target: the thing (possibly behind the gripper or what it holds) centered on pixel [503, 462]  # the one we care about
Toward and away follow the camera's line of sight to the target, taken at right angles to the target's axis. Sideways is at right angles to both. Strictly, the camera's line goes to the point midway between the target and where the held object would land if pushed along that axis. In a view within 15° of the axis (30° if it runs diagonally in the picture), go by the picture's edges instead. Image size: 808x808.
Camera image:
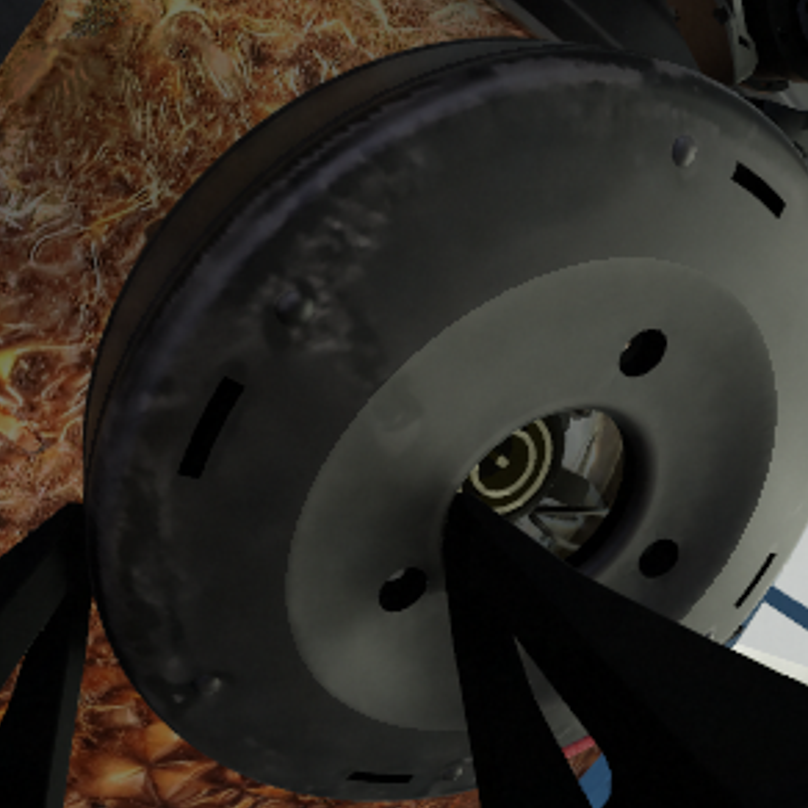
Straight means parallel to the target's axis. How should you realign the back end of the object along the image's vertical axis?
Tilt it up
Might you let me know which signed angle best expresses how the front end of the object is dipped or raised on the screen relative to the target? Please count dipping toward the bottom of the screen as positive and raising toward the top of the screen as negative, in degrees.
-8°
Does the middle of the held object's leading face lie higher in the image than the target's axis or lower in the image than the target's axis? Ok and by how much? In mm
0.7 mm higher
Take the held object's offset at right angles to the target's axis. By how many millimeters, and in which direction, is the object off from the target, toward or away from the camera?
14.2 mm toward the camera
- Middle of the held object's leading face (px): (494, 451)
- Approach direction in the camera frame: [-0.21, -0.14, 0.97]
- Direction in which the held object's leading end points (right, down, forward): [-0.17, -0.28, 0.95]
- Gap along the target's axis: 13.4 mm
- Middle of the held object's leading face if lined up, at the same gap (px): (534, 486)
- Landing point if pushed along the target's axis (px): (463, 429)
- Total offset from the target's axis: 14.2 mm
